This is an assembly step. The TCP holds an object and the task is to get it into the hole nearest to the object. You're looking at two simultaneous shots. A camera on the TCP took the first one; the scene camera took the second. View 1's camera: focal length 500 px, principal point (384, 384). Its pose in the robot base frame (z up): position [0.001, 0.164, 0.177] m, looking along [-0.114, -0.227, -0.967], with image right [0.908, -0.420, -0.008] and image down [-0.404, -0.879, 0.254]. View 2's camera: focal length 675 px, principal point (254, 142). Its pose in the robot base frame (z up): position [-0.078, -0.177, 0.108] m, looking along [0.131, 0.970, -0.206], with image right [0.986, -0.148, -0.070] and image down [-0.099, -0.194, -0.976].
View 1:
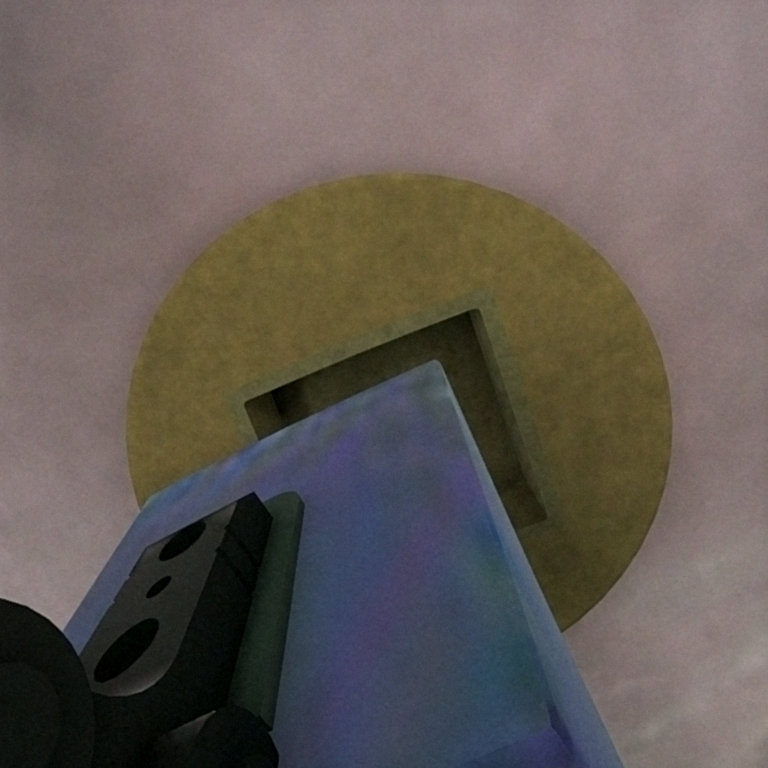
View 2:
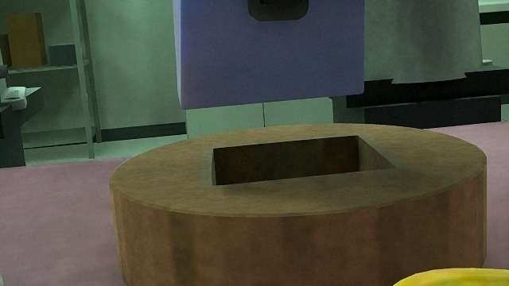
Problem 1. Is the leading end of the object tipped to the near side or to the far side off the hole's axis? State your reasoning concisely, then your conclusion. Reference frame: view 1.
Leading end at (353, 547)
30 mm back along its center line: (350, 655)
If it were straight, that would be at (341, 644)
The difference has a component of 11.4 px to the far side
At about 4.69 px/mm, that's 11.4 / 4.69 = 2.4 mm
Its back end leans asin(2.4 / 30) = 5° that way, so its leading end points to the near side
Answer: Near side
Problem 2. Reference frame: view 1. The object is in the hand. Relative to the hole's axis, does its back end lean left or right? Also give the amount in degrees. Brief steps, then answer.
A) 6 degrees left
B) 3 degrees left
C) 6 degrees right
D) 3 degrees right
Leading end at (353, 547)
30 mm back along its center line: (350, 655)
If it were straight, that would be at (341, 644)
The difference has a component of 9.0 px right
At about 5.64 px/mm, that's 9.0 / 5.64 = 1.6 mm
Its back end leans asin(1.6 / 30) = 3° that way, so its leading end points left
Answer: D
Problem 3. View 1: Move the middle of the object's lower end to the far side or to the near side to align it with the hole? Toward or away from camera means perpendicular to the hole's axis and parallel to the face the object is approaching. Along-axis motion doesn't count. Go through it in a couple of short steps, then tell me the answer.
View 1: leading end at (353, 547), hole at (397, 464)
View 2: leading end at (261, 84), hole at (294, 157)
Let g be the gap along the axis, d the offset away from view 1's camera, and s the offset to the right in view 1
s ≈ -10.8 mm
In view 1 it looks 18.7 mm out along the axis: 0.41 g + 0.91 d + 0.08 s = 18.7
In view 2 it looks 32.0 mm out along the axis: 0.97 g - 0.22 d - 0.06 s = 32.0
Solving: g = 33.7 mm, d = 6.3 mm
Answer: Near side
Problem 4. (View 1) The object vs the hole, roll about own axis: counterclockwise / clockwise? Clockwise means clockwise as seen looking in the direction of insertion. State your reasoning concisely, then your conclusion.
Across its leading end, its midline runs from (219, 603) to (495, 487)
Matched to the hole, that would run from (214, 595) to (499, 496)
So it's rolled about 4° counterclockwise
Answer: Counterclockwise
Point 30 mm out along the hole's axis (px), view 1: (400, 516)
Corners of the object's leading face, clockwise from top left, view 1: (137, 491), (436, 356), (544, 596), (288, 695)
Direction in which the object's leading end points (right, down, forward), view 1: [-0.04, -0.33, 0.94]
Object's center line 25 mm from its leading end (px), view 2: (258, 25)
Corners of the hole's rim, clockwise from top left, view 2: (209, 147), (357, 135), (399, 169), (212, 185)
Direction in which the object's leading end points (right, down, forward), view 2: [0.05, 0.95, 0.30]
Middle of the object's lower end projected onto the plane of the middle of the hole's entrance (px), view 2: (266, 160)
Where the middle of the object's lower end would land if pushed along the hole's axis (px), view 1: (360, 483)
